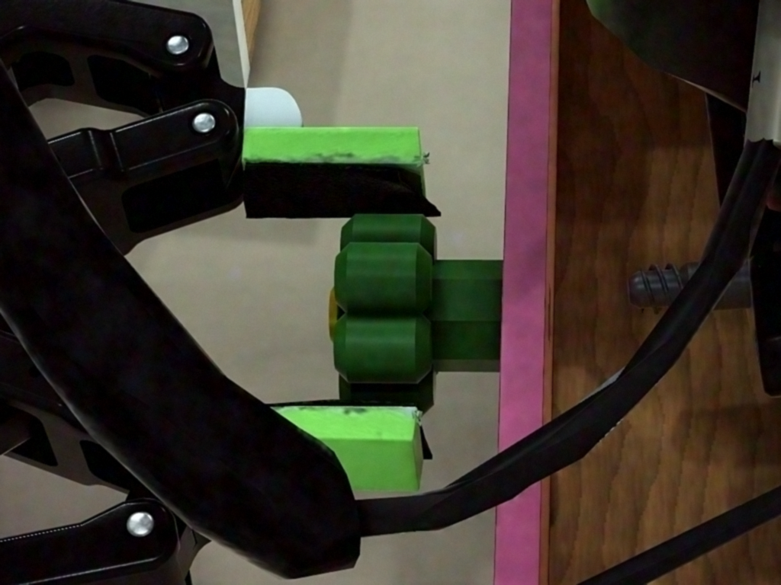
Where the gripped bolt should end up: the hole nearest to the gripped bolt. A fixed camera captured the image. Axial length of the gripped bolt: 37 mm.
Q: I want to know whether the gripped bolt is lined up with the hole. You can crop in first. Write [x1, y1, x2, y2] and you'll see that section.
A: [460, 160, 760, 460]
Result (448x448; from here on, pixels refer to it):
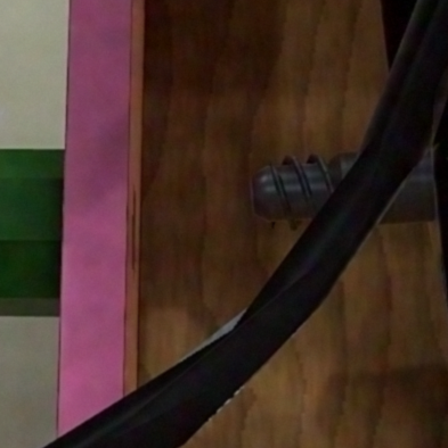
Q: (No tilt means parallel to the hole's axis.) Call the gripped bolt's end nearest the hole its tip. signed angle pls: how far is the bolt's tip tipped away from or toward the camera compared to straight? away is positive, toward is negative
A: -3°
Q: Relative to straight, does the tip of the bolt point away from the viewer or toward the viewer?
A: toward
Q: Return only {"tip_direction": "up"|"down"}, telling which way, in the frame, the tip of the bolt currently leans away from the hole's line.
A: {"tip_direction": "down"}
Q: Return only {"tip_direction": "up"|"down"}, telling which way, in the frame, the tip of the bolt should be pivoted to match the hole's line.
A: {"tip_direction": "up"}
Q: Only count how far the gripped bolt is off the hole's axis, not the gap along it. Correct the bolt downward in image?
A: Yes
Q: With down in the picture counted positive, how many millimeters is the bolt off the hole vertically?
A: -4.9 mm
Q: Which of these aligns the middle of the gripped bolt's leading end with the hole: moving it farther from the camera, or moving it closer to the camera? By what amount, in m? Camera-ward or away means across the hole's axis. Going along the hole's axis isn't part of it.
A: Can't tell exactly from this view: somewhere between 0.0110 m closer and 0.0110 m farther. I'd look again from closer, or from another side.
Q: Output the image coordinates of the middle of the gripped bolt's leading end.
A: [251, 195]
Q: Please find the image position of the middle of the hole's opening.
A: [134, 232]
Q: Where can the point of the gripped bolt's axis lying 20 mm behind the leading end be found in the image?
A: [407, 185]
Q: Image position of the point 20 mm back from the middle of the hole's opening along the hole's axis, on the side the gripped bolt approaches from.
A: [290, 233]
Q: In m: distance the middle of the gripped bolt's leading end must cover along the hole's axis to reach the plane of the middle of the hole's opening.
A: 0.0151 m
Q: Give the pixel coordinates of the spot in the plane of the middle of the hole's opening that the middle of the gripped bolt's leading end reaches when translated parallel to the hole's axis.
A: [134, 194]
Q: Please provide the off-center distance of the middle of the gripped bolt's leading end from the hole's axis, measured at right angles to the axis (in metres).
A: 0.0059 m
